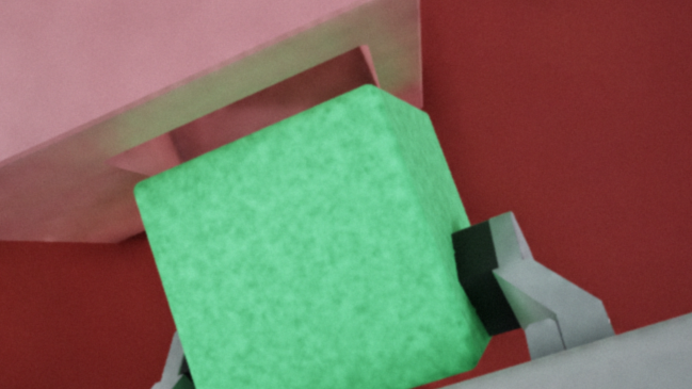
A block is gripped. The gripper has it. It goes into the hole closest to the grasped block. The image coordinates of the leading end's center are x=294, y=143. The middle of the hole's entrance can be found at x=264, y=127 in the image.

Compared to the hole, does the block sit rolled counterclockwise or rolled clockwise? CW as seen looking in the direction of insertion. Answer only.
counterclockwise

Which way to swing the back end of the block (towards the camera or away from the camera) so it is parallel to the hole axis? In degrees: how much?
towards, 1°

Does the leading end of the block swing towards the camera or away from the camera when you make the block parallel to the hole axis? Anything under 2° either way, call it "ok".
ok

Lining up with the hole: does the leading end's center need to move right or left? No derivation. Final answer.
left

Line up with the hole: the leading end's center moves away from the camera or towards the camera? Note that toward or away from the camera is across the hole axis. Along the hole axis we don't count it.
towards

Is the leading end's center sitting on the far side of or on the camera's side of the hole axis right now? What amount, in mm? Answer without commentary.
far side, 2 mm

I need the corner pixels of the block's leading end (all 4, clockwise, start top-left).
x=127, y=184, x=371, y=79, x=427, y=109, x=242, y=185

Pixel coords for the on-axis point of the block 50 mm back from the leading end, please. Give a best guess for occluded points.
x=366, y=347

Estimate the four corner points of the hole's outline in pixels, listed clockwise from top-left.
x=99, y=162, x=367, y=42, x=384, y=101, x=191, y=187

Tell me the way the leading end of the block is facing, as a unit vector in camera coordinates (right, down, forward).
[-0.34, -0.93, 0.14]

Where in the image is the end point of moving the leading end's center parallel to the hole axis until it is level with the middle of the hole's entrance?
x=285, y=121

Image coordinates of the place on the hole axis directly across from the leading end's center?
x=273, y=149
